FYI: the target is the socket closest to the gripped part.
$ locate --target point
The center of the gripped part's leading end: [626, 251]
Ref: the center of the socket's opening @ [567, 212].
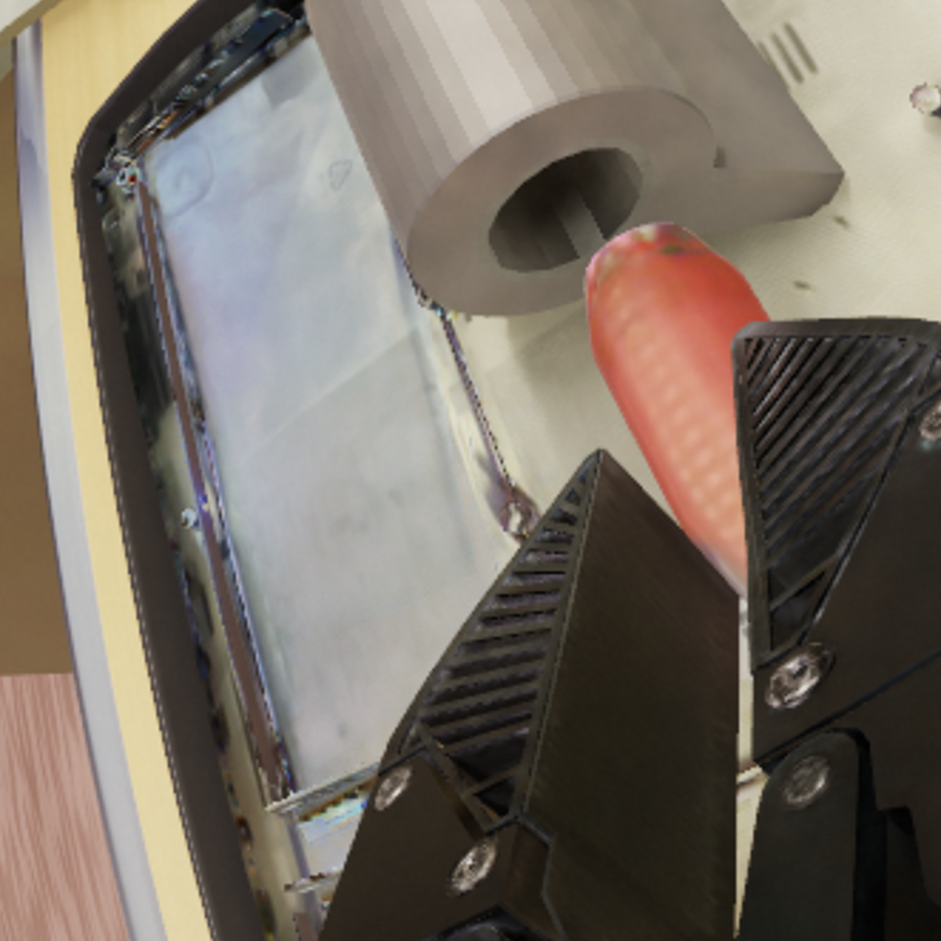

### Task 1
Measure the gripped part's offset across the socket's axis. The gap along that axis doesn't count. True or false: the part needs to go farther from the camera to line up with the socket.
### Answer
True

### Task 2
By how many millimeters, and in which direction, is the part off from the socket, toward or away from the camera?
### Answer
1.3 mm toward the camera

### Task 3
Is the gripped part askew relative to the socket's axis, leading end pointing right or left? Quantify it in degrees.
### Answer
Left, 1 degree

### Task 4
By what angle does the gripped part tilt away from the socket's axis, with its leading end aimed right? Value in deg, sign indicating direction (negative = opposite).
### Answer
-1

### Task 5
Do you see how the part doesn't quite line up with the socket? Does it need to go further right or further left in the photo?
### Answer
It needs to go further left.

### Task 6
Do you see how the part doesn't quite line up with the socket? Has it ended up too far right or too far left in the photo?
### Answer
It's ended up too far right.

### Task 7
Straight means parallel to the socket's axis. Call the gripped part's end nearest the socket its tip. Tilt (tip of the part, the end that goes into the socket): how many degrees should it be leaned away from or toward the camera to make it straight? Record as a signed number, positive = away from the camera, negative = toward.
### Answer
4°

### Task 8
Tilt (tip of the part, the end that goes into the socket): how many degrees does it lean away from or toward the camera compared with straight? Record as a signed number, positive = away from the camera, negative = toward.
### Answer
-4°

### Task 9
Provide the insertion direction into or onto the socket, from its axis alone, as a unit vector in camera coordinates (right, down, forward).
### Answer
[-0.42, -0.73, 0.55]

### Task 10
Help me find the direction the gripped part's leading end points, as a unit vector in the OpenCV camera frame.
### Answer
[-0.45, -0.75, 0.48]

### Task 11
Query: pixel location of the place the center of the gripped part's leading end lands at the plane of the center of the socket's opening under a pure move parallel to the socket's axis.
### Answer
[593, 192]

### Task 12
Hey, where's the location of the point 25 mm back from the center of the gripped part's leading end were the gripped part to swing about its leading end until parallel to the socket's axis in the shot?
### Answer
[709, 400]

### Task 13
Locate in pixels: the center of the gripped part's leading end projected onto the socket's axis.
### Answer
[599, 271]
